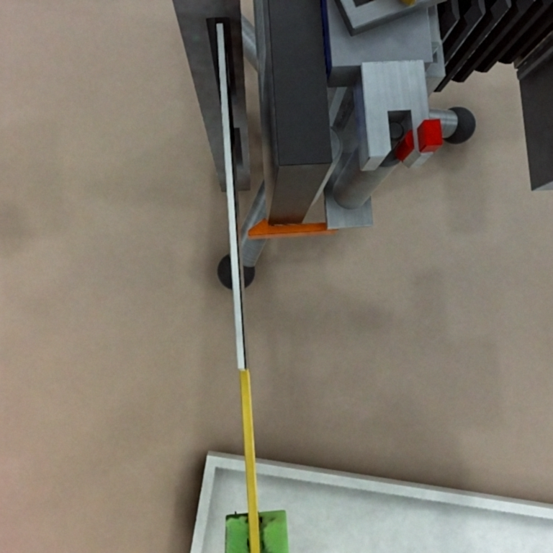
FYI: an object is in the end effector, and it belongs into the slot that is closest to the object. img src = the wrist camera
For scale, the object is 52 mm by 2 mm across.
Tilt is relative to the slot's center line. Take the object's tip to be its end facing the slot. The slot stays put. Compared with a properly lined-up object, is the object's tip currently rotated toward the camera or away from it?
The tip is rotated 5.6° away from the camera.

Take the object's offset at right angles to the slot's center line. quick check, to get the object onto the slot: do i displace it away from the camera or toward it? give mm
away from the camera, 1.5 mm

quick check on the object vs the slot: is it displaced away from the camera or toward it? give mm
toward the camera, 1.5 mm
